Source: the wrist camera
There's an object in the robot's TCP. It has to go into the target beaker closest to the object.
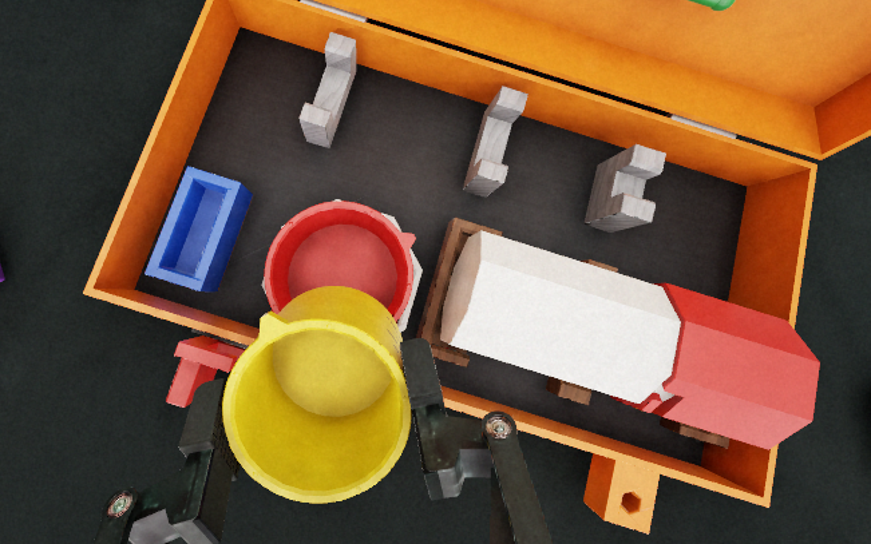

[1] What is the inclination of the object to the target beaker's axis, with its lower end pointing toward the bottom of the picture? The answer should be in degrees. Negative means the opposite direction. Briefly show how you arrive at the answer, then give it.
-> Lower end at (335,353)
30 mm back along its center line: (323,390)
If it were straight, that would be at (329,366)
The difference has a component of 24.2 px toward the bottom of the picture
At about 3.69 px/mm, that's 24.2 / 3.69 = 6.6 mm
Its top leans asin(6.6 / 30) = 13° that way, so its lower end points toward the top of the picture
Answer: -13
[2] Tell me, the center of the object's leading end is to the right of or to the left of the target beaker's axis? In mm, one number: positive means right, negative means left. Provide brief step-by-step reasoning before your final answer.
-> Lower end at (335,353), target beaker at (339,273)
Gap along the axis ≈ 7.4 mm
Pushed straight in, it lands at (336,350)
Its miss has a component of 2.3 px left
Scale that way ≈ 2.71 px/mm
Offset = 2.3 / 2.71 = 0.8 mm
Answer: -0.8
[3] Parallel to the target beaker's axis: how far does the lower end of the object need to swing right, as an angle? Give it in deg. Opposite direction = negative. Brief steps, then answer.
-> Lower end at (335,353)
30 mm back along its center line: (323,390)
If it were straight, that would be at (329,366)
The difference has a component of 5.9 px left
At about 3.56 px/mm, that's 5.9 / 3.56 = 1.7 mm
Its top leans asin(1.7 / 30) = 3° that way, so its lower end points right
Answer: -3
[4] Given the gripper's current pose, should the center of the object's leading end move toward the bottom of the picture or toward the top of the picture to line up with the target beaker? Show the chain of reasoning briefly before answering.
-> Lower end at (335,353), target beaker at (339,273)
Gap along the axis ≈ 7.4 mm
Pushed straight in, it lands at (336,350)
Its miss has a component of 77.1 px toward the bottom of the picture
Scale that way ≈ 2.74 px/mm
Offset = 77.1 / 2.74 = 28.1 mm
Answer: Up
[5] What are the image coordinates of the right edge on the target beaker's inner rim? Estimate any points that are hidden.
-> (407,273)
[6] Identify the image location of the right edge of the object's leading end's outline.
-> (403,354)
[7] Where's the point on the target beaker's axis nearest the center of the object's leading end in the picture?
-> (338,272)
